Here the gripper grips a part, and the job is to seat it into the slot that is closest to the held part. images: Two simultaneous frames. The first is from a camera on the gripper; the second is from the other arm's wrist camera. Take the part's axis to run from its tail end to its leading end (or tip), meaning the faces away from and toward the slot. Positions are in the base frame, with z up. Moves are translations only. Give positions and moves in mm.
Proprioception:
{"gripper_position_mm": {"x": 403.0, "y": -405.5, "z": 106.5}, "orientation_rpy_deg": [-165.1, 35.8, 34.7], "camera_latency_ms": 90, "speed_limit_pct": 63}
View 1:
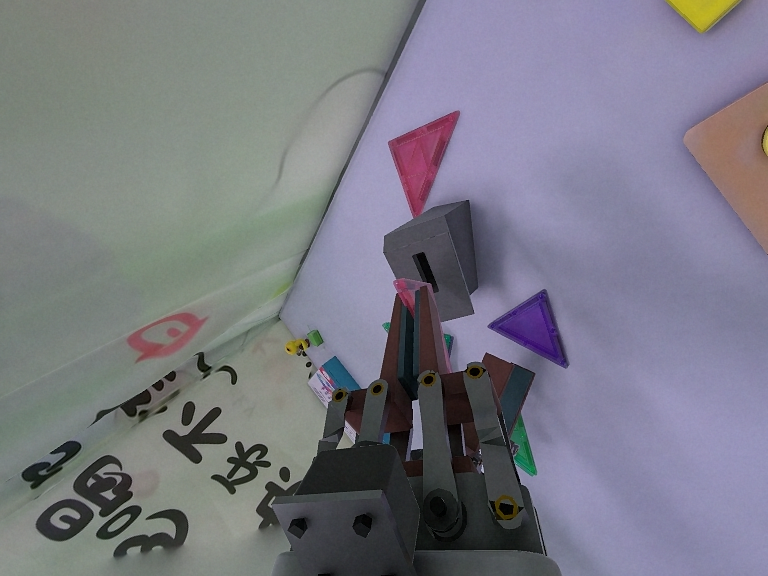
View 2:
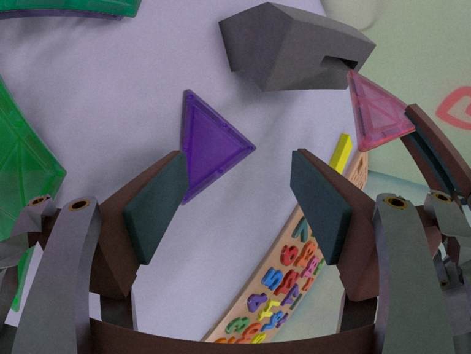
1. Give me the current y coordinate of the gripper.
-405.5 mm

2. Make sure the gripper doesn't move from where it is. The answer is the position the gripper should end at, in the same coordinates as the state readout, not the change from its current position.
{"x": 403.0, "y": -405.5, "z": 106.5}

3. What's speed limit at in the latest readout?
63%
